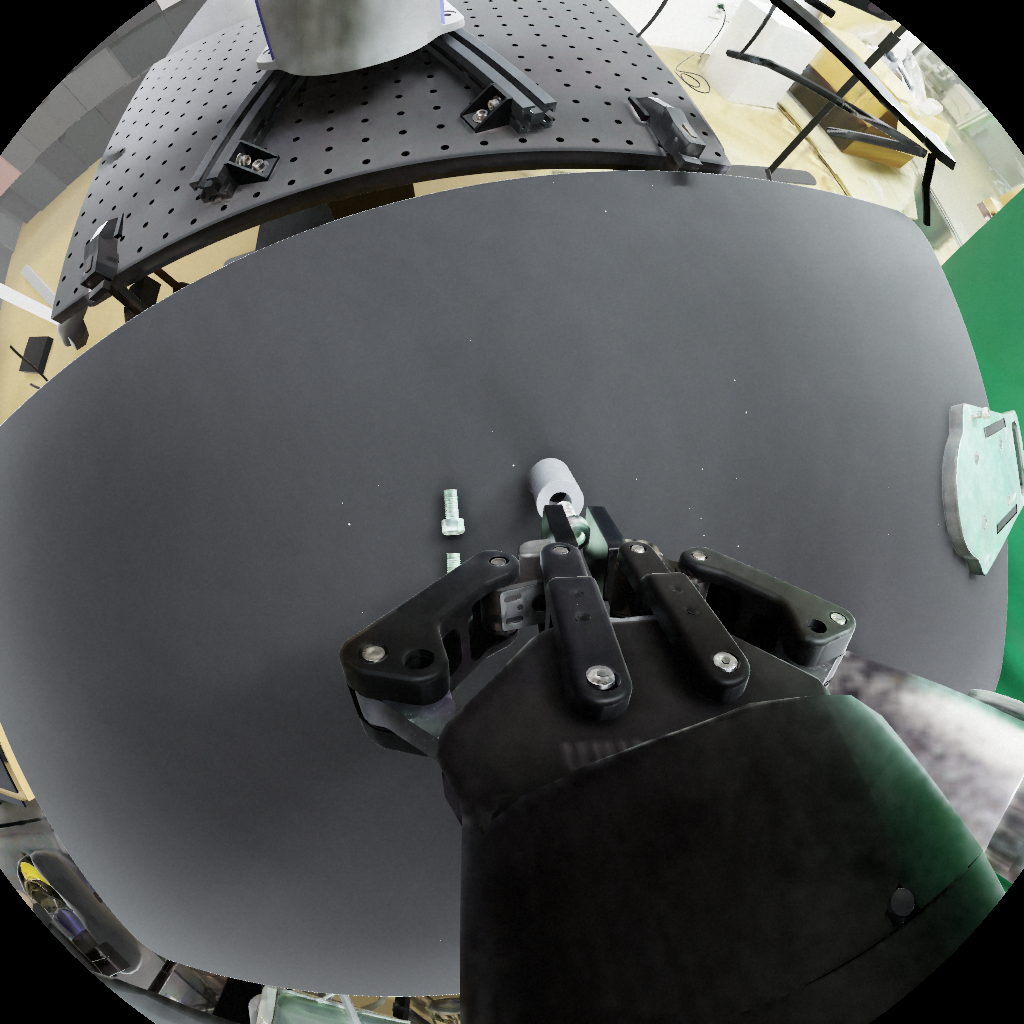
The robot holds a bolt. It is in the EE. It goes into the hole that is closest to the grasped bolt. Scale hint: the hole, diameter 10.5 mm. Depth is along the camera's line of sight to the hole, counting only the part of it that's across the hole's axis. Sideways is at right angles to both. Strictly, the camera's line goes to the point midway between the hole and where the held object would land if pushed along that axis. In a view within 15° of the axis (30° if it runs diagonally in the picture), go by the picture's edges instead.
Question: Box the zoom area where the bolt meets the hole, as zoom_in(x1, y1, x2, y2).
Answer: zoom_in(510, 440, 610, 540)
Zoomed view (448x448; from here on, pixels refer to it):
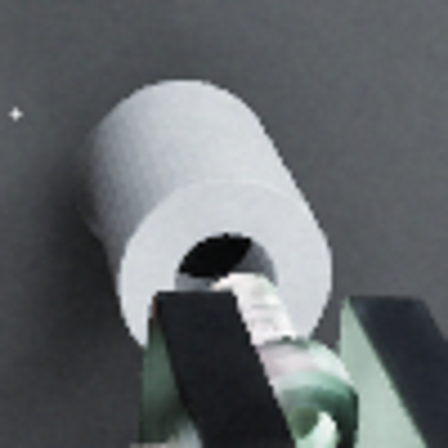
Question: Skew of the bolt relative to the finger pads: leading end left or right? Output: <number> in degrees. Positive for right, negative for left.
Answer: -4
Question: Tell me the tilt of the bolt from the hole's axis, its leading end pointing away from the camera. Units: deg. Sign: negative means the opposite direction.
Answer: -6
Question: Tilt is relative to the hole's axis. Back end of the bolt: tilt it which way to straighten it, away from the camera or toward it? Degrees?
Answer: Toward the camera, 6°
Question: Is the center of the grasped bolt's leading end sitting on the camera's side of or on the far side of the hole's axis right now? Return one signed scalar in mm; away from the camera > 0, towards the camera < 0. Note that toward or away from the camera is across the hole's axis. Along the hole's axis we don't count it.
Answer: -2.5
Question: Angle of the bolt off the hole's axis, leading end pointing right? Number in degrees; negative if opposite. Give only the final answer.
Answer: -1
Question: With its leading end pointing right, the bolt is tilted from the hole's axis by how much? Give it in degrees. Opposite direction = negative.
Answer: -1
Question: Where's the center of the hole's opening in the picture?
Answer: (225, 282)
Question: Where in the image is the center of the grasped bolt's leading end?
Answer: (240, 308)
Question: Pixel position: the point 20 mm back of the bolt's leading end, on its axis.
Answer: (289, 416)
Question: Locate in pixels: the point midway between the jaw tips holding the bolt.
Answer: (274, 395)
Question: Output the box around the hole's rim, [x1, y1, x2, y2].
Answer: [174, 233, 277, 330]
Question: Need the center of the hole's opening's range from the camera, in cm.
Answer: 19.6 cm
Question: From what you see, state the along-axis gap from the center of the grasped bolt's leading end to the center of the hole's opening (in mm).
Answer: 12.9 mm
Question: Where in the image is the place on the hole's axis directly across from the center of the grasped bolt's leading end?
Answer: (245, 332)
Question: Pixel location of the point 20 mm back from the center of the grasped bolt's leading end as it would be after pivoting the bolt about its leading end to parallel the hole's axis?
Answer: (276, 398)
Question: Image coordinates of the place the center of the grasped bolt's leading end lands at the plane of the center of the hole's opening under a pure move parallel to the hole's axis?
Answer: (220, 260)
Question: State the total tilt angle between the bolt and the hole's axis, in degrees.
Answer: 6 degrees
